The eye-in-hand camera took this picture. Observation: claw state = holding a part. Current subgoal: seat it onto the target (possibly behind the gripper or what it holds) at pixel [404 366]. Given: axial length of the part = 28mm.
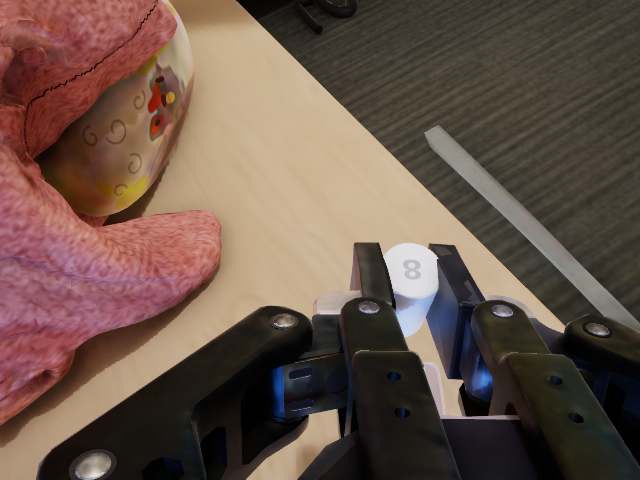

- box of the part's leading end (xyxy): [367, 284, 424, 338]
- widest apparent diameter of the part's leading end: 59 px
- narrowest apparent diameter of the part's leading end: 52 px
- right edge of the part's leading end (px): [424, 310]
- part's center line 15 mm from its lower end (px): [404, 289]
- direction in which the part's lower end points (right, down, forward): [-0.04, 0.51, 0.86]
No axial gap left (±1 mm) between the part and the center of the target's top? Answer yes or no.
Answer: no
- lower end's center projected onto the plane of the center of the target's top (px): [401, 353]
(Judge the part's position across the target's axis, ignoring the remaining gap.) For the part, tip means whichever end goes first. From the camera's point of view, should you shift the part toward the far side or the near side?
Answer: The near side
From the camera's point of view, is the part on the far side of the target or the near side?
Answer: The far side
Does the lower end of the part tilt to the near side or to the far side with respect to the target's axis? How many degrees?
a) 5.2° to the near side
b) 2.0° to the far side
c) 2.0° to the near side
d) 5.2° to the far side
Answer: d
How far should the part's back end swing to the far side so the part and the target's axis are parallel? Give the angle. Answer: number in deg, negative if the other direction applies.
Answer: 5.2
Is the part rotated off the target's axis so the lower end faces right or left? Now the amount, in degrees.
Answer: 11.6° left
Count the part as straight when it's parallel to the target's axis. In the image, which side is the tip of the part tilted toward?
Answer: Left
